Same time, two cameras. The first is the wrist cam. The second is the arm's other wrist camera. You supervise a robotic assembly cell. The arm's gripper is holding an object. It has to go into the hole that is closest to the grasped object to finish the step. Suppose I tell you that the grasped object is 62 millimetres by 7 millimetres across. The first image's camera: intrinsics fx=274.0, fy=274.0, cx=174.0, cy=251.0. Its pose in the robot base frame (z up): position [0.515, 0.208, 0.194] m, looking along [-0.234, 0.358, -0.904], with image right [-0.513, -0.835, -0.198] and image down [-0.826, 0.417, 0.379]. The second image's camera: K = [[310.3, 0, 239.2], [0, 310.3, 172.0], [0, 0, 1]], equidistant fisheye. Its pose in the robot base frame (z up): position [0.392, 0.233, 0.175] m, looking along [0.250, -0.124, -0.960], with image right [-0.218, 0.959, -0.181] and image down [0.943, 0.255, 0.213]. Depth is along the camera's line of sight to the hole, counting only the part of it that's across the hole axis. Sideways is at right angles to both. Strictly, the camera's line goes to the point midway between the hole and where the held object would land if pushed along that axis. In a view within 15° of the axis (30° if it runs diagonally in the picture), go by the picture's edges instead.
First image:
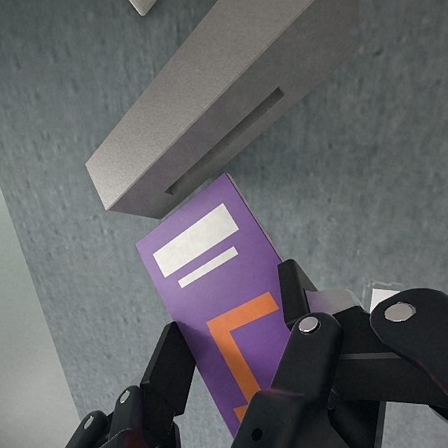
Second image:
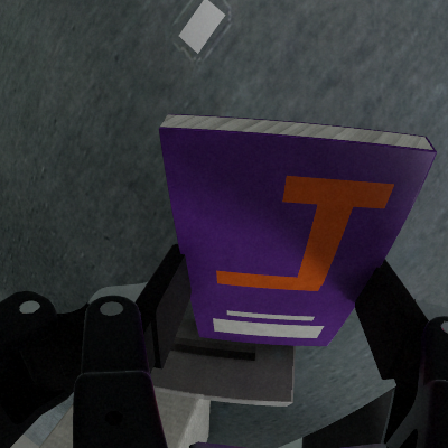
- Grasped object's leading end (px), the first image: (178, 212)
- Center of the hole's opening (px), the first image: (218, 148)
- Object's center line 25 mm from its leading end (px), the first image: (202, 254)
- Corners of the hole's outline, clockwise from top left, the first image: (163, 192), (280, 84), (285, 94), (173, 195)
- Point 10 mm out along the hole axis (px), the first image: (230, 165)
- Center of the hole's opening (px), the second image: (193, 346)
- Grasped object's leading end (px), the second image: (264, 337)
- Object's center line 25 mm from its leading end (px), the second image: (269, 316)
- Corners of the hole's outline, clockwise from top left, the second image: (136, 329), (256, 346), (255, 360), (133, 342)
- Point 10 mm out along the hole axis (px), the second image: (189, 341)
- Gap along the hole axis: 8 mm
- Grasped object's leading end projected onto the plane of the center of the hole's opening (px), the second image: (263, 341)
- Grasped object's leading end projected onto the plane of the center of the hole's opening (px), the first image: (171, 200)

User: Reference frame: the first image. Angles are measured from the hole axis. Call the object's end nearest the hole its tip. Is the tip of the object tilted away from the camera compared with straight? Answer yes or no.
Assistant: no

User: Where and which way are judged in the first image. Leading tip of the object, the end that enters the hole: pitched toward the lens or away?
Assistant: Toward the lens

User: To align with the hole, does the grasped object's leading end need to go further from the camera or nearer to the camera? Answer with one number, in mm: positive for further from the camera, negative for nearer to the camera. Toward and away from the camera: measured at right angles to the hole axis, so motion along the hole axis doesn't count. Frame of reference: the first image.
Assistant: -17

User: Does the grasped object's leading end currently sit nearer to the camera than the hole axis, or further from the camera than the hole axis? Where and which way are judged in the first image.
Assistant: Further
